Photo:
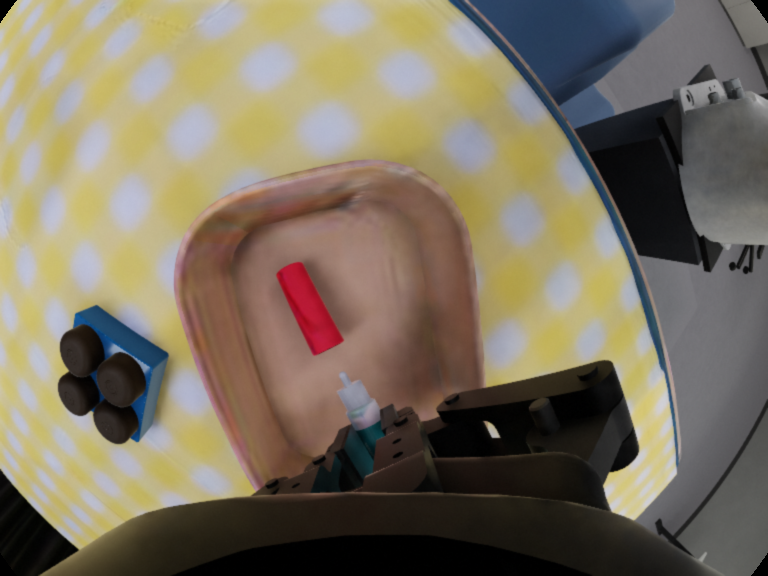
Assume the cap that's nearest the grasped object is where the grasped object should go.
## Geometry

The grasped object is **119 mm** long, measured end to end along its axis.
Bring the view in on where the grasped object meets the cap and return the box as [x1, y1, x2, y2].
[270, 330, 440, 500]
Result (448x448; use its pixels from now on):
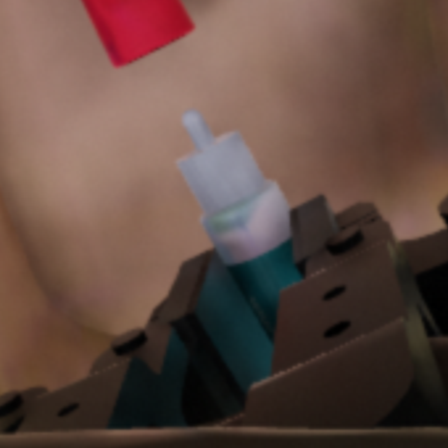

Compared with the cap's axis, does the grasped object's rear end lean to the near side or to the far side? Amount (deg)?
Near side, 1 deg

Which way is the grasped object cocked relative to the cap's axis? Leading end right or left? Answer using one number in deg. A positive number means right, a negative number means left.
0
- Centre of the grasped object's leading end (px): x=187, y=109
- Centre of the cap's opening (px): x=155, y=49
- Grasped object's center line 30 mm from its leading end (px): x=268, y=256
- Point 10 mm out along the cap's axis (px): x=182, y=99
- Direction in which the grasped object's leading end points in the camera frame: [-0.47, -0.87, 0.13]
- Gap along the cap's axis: 12 mm
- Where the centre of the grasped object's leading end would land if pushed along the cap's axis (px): x=155, y=49
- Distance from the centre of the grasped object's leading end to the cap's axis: 0 mm
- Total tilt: 1 deg
